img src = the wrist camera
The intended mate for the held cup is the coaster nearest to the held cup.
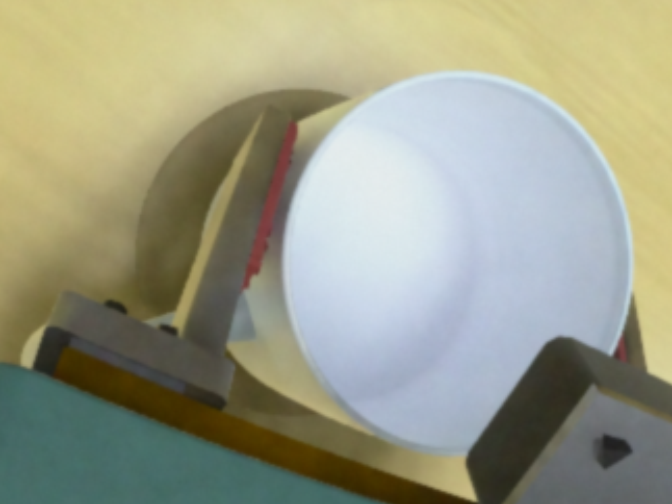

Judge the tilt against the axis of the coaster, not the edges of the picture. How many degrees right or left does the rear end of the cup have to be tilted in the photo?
3.2° left.
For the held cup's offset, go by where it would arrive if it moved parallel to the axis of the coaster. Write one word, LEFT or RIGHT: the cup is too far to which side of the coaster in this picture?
RIGHT
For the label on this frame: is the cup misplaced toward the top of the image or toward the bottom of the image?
Bottom
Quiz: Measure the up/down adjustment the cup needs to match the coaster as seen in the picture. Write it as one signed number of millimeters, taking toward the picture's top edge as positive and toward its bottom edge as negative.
+1.7 mm
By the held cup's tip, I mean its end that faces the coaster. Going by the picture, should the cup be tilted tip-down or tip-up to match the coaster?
tip-up
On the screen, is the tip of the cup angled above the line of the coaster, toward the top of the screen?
No
